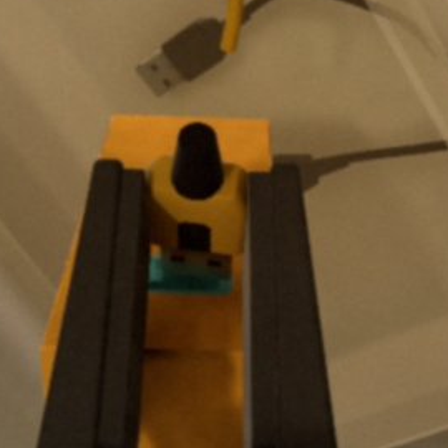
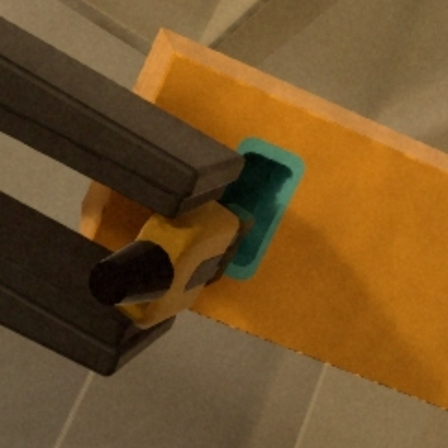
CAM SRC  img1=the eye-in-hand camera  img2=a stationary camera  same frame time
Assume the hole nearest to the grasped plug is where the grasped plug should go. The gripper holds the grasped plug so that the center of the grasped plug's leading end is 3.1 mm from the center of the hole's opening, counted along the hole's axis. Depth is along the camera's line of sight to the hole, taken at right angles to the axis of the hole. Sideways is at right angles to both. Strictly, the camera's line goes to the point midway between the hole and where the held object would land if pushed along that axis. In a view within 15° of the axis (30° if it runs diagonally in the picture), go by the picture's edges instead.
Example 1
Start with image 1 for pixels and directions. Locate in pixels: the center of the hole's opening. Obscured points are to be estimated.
(168, 274)
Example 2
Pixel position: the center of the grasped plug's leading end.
(197, 265)
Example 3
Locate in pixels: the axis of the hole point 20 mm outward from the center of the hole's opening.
(167, 172)
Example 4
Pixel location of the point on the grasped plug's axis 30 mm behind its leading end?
(197, 173)
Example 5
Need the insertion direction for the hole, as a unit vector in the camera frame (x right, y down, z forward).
[-0.03, 0.87, 0.49]
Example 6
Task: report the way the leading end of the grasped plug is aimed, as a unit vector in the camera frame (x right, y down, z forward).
[-0.03, 0.50, 0.86]
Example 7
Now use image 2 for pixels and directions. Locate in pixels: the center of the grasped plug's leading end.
(226, 241)
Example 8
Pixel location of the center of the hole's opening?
(246, 210)
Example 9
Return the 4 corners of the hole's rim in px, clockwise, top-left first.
(244, 147), (297, 170), (248, 270), (196, 249)
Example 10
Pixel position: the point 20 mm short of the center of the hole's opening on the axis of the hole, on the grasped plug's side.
(269, 255)
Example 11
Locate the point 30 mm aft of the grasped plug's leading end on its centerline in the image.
(142, 271)
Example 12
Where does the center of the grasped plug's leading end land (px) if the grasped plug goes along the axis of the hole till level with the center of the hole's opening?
(223, 235)
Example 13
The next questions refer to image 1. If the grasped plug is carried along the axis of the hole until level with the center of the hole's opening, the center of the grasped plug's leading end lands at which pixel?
(197, 280)
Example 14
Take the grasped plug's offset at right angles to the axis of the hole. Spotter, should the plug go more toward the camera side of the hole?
No
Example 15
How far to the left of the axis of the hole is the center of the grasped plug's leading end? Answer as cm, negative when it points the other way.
-0.51
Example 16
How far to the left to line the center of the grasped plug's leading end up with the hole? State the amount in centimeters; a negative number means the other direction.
0.51
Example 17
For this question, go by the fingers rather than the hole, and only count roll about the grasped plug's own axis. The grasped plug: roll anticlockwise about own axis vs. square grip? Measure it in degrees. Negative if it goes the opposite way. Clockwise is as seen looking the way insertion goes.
-7
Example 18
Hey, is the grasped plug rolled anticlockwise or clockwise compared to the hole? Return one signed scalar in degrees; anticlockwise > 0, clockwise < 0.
-6
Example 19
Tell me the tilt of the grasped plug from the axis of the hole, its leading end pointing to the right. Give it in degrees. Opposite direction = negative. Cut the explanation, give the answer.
1
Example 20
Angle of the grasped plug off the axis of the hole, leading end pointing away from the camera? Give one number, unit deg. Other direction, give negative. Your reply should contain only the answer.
30
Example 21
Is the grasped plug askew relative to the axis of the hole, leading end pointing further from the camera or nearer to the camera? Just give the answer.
further
